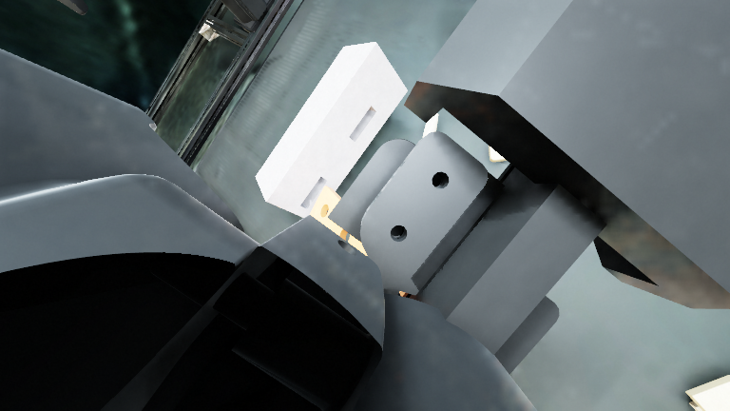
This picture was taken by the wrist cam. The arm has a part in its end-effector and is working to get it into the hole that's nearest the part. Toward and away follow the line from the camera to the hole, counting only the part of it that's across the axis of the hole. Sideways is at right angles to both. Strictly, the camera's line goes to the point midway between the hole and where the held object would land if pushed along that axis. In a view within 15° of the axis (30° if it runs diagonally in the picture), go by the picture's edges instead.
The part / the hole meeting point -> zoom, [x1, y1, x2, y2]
[280, 150, 390, 260]
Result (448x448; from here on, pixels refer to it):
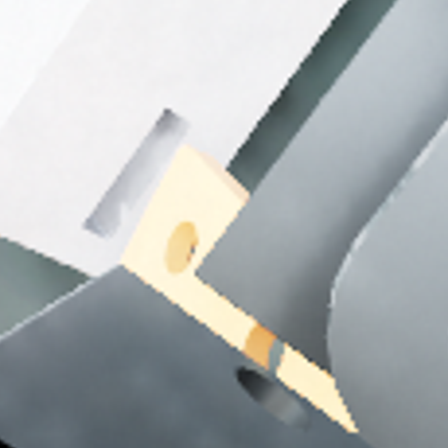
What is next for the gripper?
Turn the part 8° clockwise, as seen from its rear end. Then push it straight in.
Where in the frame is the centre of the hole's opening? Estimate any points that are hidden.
[137, 175]
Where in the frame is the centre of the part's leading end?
[161, 206]
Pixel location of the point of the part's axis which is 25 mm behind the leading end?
[207, 264]
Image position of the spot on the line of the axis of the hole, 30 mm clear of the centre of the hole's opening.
[189, 238]
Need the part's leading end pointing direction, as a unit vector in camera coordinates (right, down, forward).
[-0.50, -0.46, 0.73]
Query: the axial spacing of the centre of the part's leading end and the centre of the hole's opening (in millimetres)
15
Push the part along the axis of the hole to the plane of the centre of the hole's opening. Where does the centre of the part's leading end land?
[136, 176]
